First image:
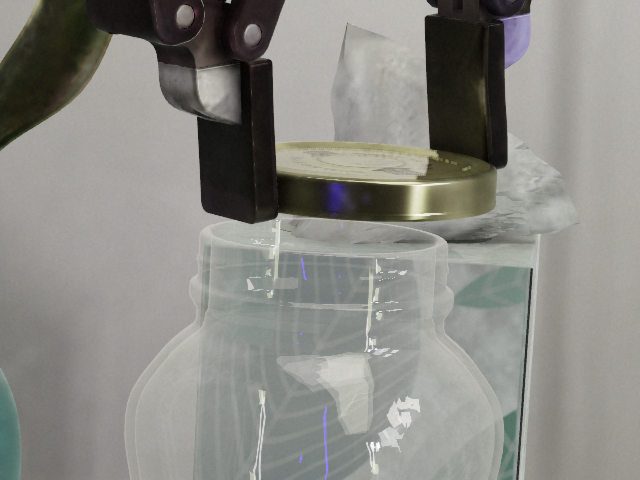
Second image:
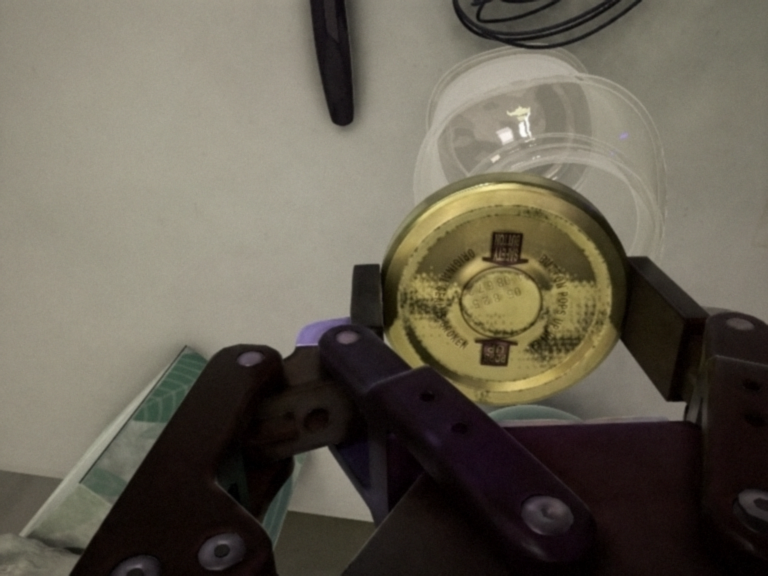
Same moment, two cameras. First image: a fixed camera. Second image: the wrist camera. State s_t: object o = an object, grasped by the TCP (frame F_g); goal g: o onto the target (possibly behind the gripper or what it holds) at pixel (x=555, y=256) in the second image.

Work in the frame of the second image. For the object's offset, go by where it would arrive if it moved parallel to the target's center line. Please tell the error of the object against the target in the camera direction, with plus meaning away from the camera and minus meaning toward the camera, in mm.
+2.5 mm
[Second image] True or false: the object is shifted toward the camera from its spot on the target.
False
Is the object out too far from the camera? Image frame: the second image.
Yes
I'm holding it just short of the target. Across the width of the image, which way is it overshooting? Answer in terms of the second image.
To the left.
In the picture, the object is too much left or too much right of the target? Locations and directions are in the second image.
Too much left
